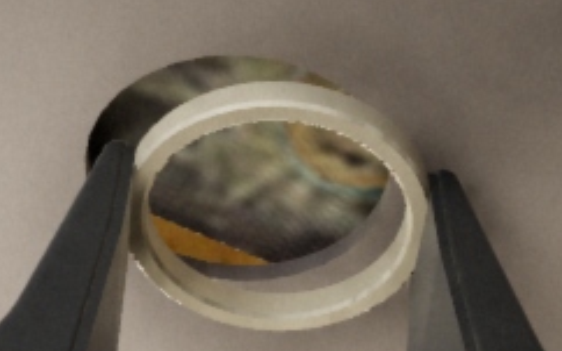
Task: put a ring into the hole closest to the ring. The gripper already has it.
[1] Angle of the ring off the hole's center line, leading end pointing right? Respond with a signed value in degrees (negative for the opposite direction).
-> -1
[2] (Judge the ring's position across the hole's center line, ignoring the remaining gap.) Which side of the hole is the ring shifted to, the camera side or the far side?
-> The far side, 1.5 mm.
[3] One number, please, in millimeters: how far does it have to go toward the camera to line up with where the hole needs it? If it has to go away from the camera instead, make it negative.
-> +1.5 mm
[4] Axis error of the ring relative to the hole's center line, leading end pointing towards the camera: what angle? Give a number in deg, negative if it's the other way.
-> -2
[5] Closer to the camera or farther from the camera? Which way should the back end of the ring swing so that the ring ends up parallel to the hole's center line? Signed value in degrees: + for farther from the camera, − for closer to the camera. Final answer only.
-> 2
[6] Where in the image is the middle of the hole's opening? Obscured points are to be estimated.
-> (238, 174)
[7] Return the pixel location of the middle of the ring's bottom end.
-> (277, 200)
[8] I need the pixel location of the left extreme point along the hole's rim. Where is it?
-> (83, 164)
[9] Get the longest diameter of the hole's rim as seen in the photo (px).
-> 307 px
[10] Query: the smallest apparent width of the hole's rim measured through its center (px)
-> 224 px
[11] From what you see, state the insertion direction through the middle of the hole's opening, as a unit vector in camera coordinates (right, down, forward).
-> [0.03, -0.57, 0.82]
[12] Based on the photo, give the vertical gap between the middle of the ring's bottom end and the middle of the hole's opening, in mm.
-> 1.7 mm
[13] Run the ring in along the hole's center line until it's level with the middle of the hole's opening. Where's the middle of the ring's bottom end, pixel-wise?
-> (277, 188)
